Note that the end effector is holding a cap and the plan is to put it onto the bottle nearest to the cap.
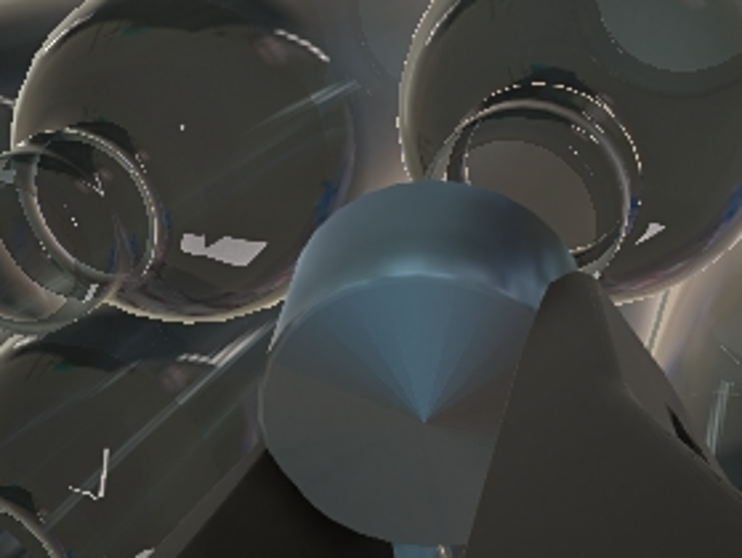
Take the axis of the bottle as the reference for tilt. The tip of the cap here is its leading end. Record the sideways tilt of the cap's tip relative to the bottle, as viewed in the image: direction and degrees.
Left, 11.6°

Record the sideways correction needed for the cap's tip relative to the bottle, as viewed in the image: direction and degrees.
Right, 11.6°

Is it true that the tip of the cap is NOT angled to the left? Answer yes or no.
no

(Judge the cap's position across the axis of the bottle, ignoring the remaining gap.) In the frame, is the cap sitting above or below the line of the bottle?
Above

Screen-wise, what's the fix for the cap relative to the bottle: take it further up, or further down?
Take it further down on the screen.

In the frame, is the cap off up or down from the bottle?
up

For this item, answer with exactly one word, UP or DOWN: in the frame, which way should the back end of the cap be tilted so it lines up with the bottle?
UP

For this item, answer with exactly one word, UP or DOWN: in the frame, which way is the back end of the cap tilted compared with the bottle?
DOWN

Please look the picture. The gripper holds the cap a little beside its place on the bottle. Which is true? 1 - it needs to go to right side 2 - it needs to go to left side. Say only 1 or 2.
2

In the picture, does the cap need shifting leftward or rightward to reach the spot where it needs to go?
It needs shifting leftward.
